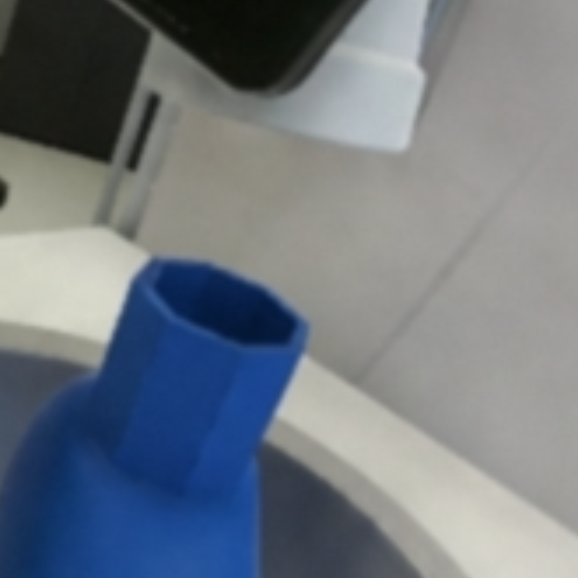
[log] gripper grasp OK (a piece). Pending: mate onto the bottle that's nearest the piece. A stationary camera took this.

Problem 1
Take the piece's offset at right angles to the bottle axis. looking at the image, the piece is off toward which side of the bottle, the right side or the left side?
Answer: the left side
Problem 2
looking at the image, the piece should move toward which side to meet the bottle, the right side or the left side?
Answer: the right side
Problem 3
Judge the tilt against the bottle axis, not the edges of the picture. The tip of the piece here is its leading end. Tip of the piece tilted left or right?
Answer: Right
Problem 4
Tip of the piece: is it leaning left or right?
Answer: Right.
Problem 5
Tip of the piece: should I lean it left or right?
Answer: Left.
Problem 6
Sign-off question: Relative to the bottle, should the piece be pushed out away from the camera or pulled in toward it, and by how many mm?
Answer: Out away from the camera, 2.4 mm
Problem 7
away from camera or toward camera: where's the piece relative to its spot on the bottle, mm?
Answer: toward camera, 2.4 mm
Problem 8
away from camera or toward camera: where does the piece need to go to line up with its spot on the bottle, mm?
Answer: away from camera, 2.4 mm
